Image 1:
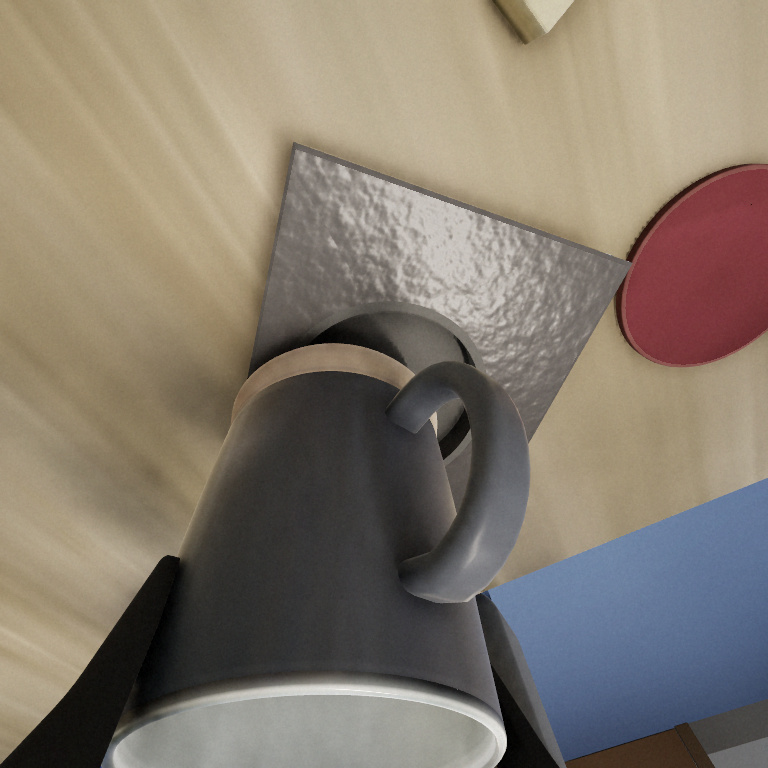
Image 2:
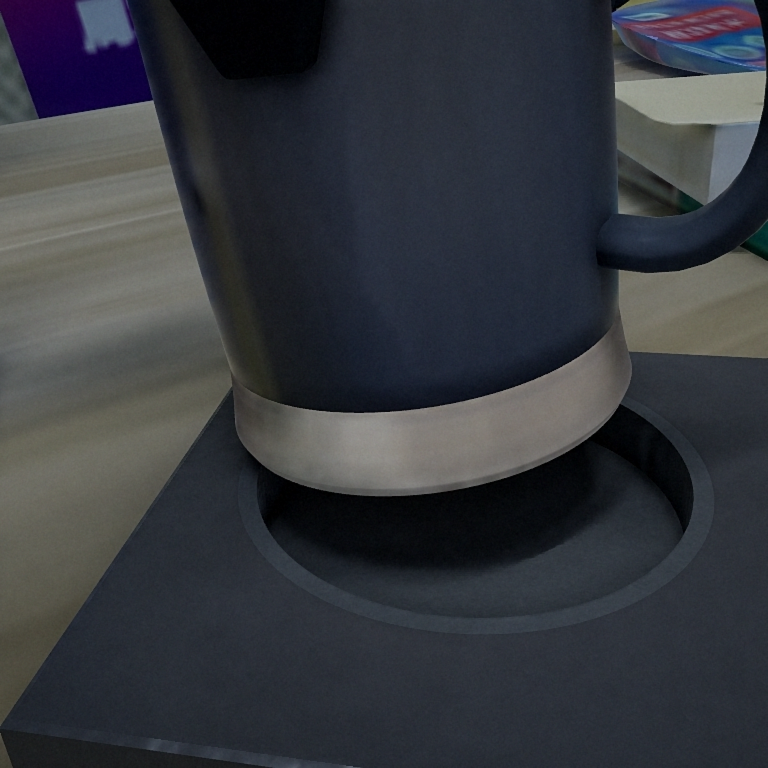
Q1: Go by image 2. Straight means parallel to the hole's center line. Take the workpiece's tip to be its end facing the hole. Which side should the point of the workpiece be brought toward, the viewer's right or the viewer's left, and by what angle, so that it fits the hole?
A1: The viewer's left, 7.5°

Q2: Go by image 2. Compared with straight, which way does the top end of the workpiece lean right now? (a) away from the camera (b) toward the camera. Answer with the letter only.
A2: a

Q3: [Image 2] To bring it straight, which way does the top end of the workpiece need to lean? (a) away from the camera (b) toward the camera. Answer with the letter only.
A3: b

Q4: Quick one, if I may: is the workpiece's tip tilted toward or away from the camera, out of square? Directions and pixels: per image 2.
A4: Toward

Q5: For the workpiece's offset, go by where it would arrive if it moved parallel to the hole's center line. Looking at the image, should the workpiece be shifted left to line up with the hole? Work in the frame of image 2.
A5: No

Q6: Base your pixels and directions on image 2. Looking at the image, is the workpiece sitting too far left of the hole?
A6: Yes

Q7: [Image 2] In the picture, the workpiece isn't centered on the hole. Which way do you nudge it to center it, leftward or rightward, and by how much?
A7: Rightward, 8.0 mm

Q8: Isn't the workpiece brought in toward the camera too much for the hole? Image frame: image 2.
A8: No
